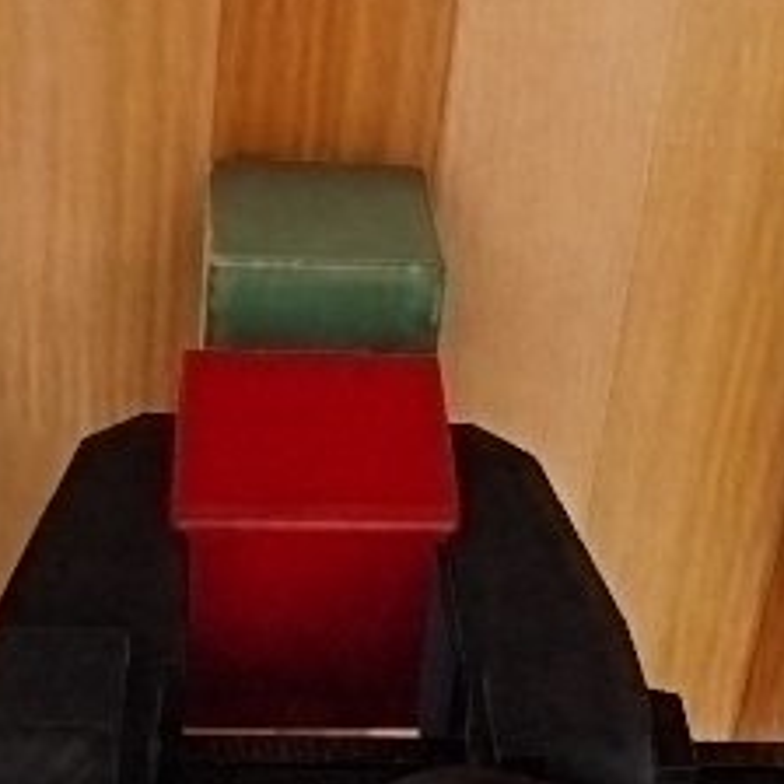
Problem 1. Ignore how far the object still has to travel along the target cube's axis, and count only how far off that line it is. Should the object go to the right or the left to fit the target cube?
It should go to the right.
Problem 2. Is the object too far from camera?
No
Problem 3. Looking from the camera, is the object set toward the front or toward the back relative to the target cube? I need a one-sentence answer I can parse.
It is set toward the front.
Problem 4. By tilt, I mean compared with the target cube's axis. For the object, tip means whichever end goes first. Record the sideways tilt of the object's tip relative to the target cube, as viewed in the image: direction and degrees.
Right, 2°
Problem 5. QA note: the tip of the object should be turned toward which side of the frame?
Left
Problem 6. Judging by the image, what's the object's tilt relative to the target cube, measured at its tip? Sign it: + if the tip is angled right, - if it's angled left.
2°
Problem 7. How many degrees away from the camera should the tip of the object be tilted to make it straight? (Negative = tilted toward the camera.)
3°
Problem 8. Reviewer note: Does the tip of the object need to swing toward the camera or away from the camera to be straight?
The tip needs to swing 3° away from the camera.
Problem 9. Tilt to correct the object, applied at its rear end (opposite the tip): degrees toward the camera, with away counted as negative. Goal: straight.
3°
